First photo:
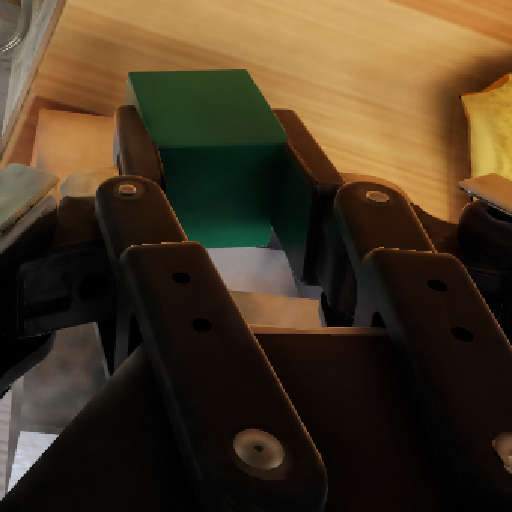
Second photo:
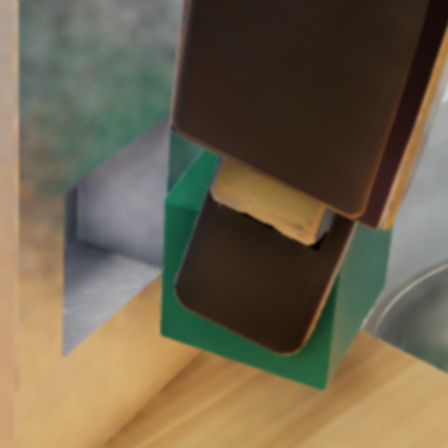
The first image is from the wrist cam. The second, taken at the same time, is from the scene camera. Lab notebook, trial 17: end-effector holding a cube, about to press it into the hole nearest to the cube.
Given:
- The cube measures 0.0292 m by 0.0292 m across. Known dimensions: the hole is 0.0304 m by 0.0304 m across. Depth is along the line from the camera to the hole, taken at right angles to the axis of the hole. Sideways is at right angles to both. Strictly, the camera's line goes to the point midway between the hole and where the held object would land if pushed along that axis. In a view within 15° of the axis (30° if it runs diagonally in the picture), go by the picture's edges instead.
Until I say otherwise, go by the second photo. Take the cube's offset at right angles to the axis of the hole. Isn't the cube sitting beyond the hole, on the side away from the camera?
Yes
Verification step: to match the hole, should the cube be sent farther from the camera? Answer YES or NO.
NO
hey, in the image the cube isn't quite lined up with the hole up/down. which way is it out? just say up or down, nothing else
up
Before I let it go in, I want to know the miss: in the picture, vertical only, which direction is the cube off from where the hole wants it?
Up
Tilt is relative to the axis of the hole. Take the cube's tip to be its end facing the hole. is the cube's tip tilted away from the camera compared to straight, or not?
no
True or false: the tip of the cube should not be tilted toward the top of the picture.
False
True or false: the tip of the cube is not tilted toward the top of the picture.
True
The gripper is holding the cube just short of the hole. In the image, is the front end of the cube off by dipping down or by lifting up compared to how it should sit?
down
